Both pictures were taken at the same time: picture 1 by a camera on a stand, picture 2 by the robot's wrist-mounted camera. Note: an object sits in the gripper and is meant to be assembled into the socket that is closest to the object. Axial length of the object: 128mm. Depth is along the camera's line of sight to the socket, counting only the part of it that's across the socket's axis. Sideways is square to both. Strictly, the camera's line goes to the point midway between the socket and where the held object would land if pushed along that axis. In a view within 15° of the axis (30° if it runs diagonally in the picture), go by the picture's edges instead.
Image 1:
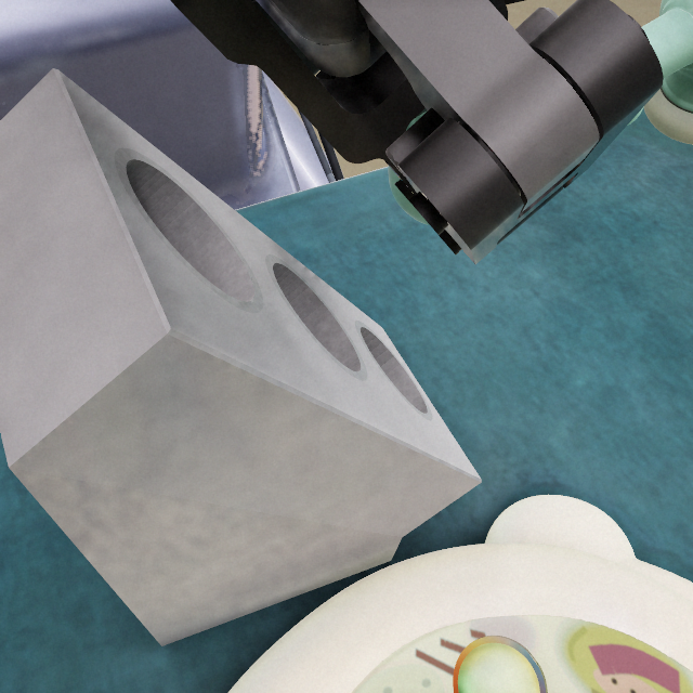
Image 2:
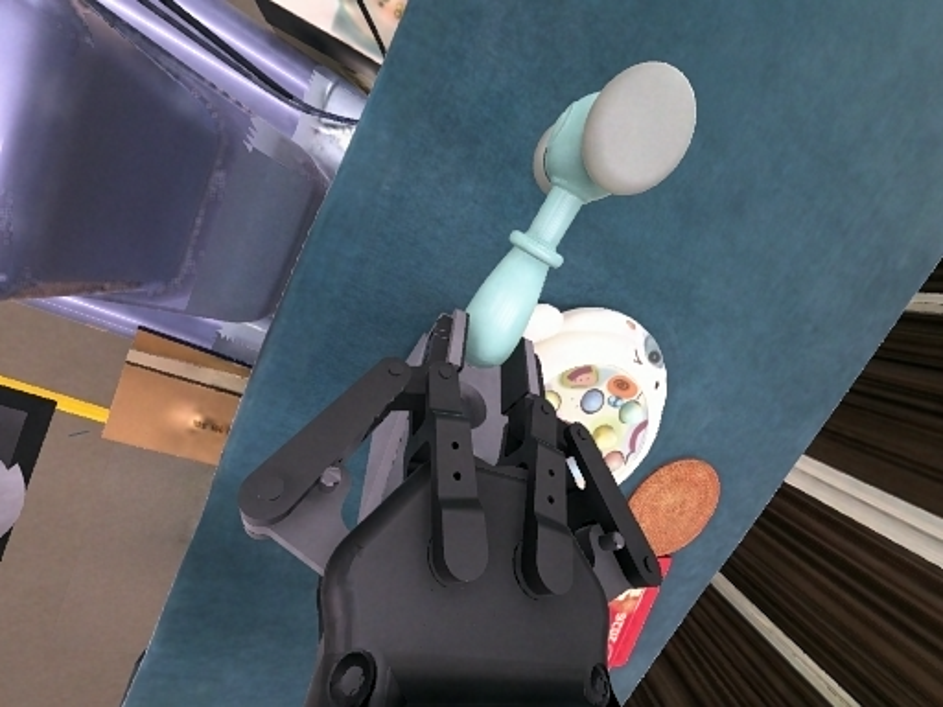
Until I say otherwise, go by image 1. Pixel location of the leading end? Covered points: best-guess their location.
(396, 197)

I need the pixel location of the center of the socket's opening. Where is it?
(317, 316)

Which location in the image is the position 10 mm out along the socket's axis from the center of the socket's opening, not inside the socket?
(348, 292)

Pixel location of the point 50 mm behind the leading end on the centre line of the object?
(557, 108)

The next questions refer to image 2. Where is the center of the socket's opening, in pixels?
(462, 403)

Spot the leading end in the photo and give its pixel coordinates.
(470, 363)

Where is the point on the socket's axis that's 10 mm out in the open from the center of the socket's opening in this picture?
(470, 395)

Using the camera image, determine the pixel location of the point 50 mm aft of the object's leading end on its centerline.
(519, 280)

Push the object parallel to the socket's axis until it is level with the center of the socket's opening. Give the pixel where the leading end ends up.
(443, 395)

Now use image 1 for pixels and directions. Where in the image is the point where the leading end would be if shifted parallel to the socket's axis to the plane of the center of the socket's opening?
(295, 279)

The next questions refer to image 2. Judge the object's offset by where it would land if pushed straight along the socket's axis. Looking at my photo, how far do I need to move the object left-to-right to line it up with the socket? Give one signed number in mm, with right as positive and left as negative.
+12.0 mm

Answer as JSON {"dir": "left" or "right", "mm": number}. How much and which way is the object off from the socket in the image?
{"dir": "left", "mm": 12.0}

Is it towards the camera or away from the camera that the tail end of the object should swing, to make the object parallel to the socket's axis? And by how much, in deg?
Towards, 17.3 degrees

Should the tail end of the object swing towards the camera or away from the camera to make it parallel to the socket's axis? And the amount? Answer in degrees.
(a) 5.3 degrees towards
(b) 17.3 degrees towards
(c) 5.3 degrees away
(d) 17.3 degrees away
b

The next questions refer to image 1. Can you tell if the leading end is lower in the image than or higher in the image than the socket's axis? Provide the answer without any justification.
Higher
